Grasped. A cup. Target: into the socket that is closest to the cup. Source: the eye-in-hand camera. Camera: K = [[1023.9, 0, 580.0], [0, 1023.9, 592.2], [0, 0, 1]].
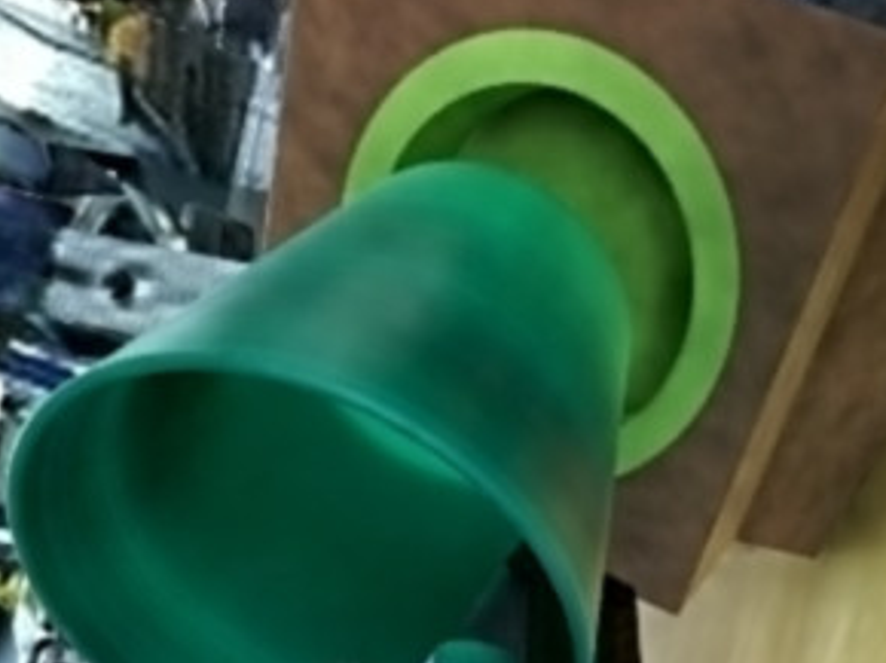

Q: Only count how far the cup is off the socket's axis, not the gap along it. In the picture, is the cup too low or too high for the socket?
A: It's too low in the picture.

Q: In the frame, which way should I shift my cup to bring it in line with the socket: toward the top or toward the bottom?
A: top
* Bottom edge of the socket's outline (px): (578, 446)
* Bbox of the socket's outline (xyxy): [373, 82, 692, 449]
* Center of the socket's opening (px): (524, 279)
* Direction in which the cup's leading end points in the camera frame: [0.21, -0.67, 0.72]
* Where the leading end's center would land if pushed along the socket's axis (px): (507, 304)
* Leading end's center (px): (481, 313)

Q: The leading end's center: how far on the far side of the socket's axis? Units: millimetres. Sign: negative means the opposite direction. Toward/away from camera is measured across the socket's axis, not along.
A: 5.1
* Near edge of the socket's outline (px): (686, 223)

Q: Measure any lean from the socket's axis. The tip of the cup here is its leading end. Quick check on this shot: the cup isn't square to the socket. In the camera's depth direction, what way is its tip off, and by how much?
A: Away from the camera, 3°

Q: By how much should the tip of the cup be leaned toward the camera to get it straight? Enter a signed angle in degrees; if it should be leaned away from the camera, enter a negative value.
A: 3°
